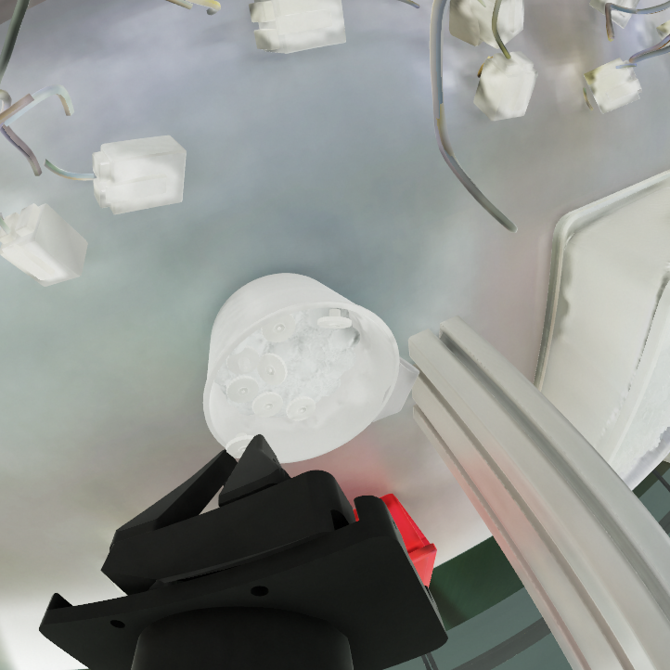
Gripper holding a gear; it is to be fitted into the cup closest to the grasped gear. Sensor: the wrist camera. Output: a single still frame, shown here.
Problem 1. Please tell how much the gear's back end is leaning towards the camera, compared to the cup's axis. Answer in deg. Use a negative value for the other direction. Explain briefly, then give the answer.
Leading end at [241, 436]
10 mm back along its center line: [245, 454]
If it were straight, that would be at [245, 452]
The difference has a component of 2.5 px away from the camera
At about 1.48 px/mm, that's 2.5 / 1.48 = 1.7 mm
Its back end leans asin(1.7 / 10) = 10° that way, so its leading end points towards the camera
So: -10

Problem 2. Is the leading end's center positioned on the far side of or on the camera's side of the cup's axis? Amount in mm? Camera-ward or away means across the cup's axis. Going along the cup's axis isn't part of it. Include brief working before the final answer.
Leading end at [241, 436], cup at [307, 394]
Gap along the axis ≈ 3.6 mm
Pushed straight in, it lands at [239, 430]
Its miss has a component of 9.4 px away from the camera
Scale that way ≈ 1.53 px/mm
Offset = 9.4 / 1.53 = 6.1 mm
So: far side, 6.1 mm

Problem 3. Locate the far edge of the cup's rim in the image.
[323, 451]

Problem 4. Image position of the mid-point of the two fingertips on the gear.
[248, 452]

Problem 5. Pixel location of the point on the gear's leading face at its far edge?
[242, 438]

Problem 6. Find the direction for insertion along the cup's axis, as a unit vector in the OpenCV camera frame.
[-0.19, -0.49, 0.85]

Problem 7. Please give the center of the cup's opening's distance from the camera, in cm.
19.3 cm

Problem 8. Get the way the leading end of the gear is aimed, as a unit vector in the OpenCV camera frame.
[-0.18, -0.64, 0.75]

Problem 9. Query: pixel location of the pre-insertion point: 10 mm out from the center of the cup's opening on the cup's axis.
[314, 409]

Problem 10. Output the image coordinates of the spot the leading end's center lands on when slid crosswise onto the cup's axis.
[310, 399]
